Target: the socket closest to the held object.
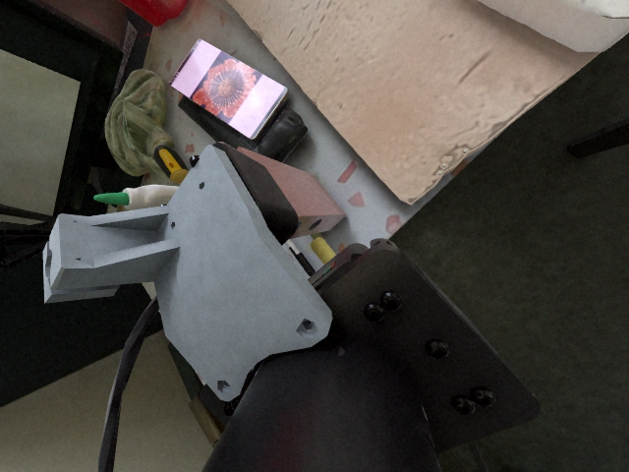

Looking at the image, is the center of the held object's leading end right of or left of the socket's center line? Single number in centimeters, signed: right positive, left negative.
-0.84
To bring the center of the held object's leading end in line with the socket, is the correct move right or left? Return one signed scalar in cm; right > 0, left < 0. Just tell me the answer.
0.84
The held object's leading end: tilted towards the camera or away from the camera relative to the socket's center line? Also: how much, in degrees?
0.9° away
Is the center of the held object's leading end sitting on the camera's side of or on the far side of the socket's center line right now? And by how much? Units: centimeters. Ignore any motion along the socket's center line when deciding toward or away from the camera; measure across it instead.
Unclear from this view: probably between 1.10 cm to the camera's side and 0.40 cm to the far side. A closer look or another angle would help.
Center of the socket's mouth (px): (315, 224)
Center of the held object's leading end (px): (314, 240)
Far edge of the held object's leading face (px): (315, 241)
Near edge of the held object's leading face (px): (313, 239)
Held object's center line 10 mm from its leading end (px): (322, 249)
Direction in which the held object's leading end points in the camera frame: [-0.62, -0.76, 0.21]
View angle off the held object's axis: 78.8°
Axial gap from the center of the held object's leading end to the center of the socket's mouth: 0.98 cm
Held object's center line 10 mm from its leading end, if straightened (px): (322, 250)
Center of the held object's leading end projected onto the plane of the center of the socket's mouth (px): (307, 231)
